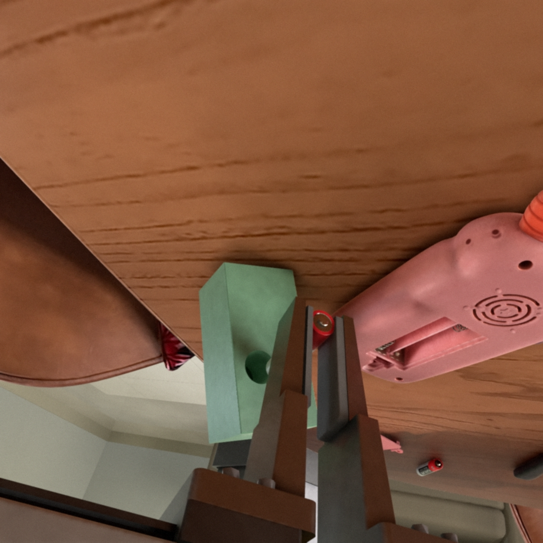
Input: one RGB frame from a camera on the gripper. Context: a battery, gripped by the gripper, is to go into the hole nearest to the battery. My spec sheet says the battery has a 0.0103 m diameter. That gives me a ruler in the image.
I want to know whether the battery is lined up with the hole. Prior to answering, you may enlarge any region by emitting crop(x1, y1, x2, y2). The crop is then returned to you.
crop(220, 310, 320, 410)
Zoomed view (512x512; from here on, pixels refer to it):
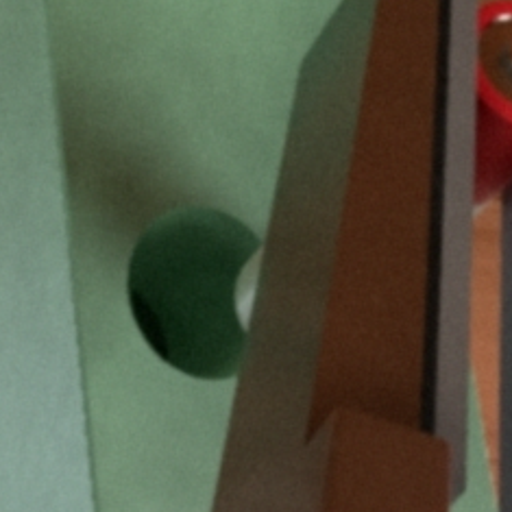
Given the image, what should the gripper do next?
Tilt the battery's back end 10 deg down in the image, pivoting on its leading end. Move the battery 4 mm up in the image and 4 mm toward the camera. Then slide it straight in.
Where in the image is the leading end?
(289, 307)
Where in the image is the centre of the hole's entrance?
(206, 291)
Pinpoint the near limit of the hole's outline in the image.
(137, 327)
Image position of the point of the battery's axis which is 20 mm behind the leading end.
(387, 206)
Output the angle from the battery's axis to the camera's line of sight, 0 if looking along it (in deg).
33
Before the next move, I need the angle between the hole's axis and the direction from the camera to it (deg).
31
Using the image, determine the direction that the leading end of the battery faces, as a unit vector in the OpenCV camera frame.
[-0.37, 0.57, 0.73]
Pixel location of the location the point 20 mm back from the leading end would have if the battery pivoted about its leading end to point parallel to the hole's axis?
(415, 244)
